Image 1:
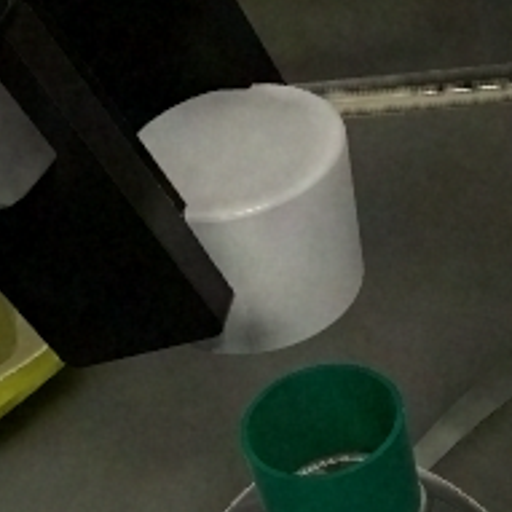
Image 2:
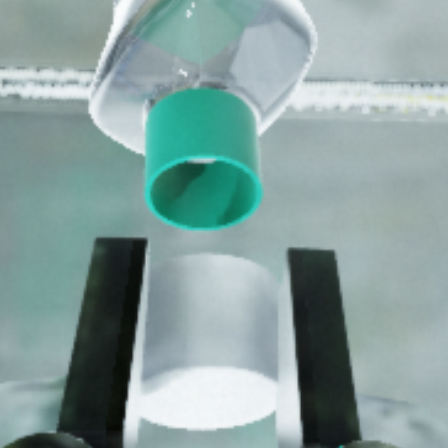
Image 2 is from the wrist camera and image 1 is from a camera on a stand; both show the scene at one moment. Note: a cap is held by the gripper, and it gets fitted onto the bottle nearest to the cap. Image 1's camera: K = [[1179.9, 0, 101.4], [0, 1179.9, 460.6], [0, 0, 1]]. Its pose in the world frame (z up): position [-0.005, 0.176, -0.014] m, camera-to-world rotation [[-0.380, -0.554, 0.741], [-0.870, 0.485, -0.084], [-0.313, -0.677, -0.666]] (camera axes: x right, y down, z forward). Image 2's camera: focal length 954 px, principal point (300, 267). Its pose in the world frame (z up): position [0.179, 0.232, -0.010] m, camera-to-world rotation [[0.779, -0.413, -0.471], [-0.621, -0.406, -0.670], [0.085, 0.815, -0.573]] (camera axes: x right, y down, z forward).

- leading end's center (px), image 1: (256, 283)
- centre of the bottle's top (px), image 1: (320, 419)
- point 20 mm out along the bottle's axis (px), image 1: (286, 294)
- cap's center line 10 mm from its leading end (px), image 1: (241, 210)
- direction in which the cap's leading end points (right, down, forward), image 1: [0.25, 0.66, 0.71]
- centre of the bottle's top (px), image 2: (203, 195)
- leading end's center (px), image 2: (205, 293)
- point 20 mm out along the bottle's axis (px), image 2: (207, 292)
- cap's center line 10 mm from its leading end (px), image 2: (206, 351)
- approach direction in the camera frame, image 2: [-0.09, -0.81, 0.57]
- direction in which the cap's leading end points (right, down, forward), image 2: [-0.06, -0.86, 0.51]
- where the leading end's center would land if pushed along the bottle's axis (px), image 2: (201, 184)
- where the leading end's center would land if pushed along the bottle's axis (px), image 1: (296, 421)

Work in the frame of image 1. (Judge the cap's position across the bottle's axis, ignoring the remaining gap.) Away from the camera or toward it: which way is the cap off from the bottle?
away

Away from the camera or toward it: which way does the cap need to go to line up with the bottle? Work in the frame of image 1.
toward

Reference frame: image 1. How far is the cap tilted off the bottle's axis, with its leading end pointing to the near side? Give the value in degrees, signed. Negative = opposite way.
-2.5

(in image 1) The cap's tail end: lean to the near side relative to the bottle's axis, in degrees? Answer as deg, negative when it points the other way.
2.5

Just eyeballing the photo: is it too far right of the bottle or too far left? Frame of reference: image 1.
It's too far left.

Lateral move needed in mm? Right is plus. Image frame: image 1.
2.8 mm
